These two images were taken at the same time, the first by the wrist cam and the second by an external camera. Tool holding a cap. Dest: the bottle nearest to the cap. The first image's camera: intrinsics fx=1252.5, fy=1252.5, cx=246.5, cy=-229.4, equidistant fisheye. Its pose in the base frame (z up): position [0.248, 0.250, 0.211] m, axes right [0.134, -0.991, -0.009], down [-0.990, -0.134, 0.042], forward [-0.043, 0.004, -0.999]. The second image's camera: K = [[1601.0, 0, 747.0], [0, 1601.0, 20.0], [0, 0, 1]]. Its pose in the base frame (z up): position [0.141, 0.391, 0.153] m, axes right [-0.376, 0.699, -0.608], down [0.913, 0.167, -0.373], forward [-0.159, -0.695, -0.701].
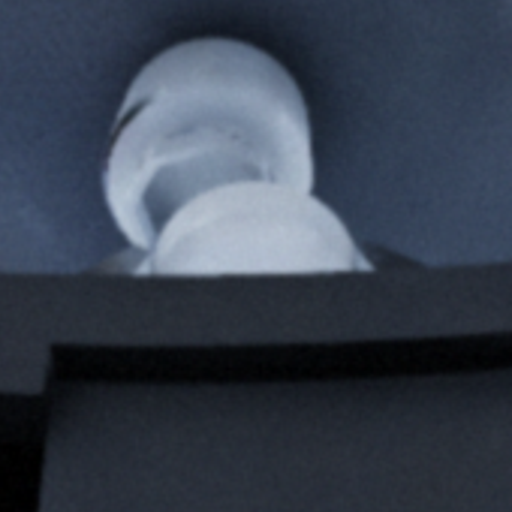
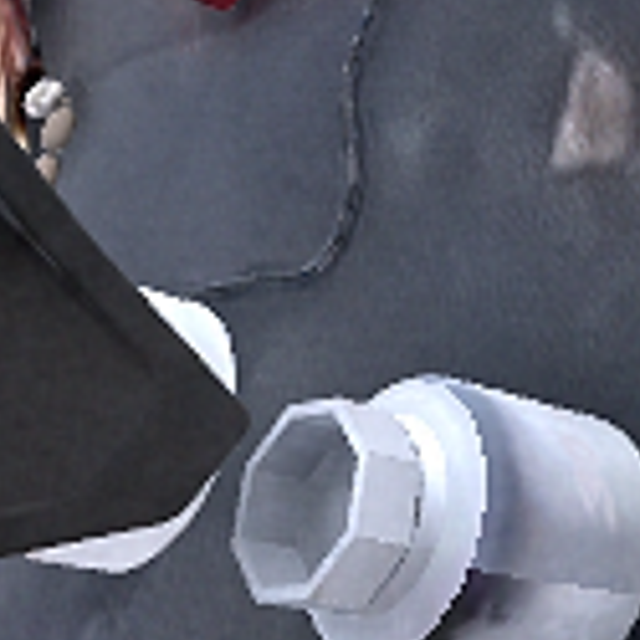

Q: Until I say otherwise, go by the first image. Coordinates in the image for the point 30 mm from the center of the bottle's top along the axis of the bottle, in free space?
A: (190, 310)
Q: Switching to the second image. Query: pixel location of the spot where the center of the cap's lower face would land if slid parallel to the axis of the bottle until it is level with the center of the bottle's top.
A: (267, 459)
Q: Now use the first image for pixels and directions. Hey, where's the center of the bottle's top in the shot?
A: (201, 215)
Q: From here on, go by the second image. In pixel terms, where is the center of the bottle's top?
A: (297, 498)
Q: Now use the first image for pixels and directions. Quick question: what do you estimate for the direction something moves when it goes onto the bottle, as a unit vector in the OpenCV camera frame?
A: [0.01, -0.04, 1.00]
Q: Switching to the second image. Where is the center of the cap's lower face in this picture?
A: (162, 435)
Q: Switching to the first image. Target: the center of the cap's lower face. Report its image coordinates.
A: (254, 270)
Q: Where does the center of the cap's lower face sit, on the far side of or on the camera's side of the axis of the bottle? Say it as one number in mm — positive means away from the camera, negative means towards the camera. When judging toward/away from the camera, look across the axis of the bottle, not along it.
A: 2.0
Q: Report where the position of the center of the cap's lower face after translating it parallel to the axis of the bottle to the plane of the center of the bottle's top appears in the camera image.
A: (255, 231)
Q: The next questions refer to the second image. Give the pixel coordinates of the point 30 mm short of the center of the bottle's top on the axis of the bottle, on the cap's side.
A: (37, 445)
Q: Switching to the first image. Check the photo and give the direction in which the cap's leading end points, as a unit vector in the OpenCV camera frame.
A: [0.00, -0.05, 1.00]
